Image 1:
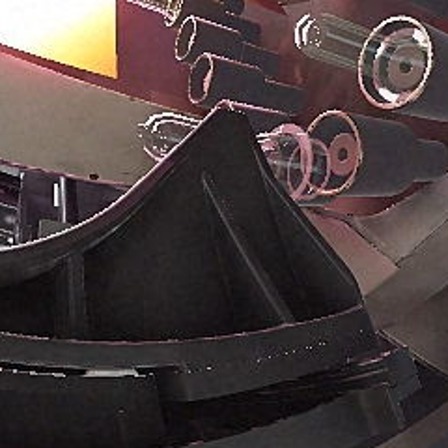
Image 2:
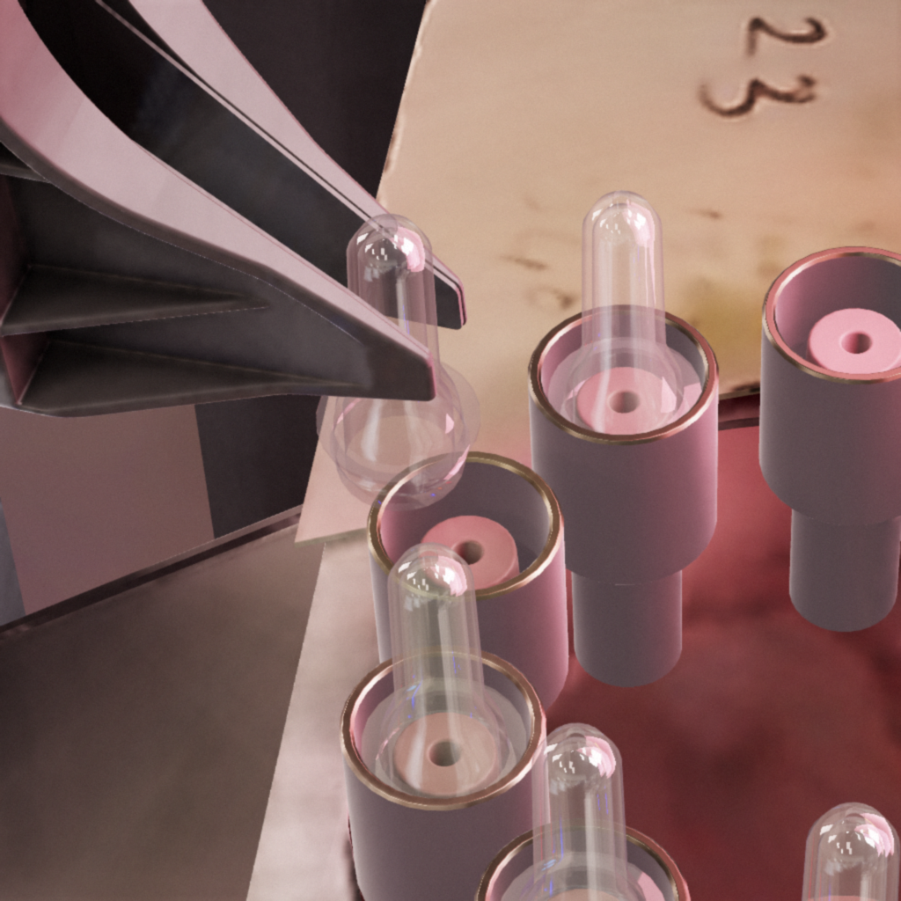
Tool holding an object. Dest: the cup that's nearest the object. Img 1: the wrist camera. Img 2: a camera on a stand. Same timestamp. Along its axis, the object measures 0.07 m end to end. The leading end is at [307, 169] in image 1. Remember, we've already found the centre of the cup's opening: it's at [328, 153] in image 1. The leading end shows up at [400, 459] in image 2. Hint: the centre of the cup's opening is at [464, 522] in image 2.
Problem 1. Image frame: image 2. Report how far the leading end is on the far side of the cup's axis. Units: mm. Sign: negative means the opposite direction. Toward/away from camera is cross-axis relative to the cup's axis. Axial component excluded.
1.5
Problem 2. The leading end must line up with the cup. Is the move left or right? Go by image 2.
Right
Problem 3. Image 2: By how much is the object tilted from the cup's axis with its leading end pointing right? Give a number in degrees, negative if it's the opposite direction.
-1
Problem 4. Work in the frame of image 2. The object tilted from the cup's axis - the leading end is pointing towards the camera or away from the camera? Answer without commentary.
Away
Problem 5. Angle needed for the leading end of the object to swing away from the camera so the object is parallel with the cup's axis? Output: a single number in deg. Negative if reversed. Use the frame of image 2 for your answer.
-4
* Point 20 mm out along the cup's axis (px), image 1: [293, 149]
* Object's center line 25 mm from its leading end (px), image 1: [256, 159]
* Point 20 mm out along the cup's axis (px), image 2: [460, 455]
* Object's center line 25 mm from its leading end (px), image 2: [396, 378]
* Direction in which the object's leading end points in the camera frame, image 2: [0.02, 0.61, 0.79]
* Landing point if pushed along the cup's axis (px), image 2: [406, 521]
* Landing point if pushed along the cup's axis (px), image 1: [340, 171]
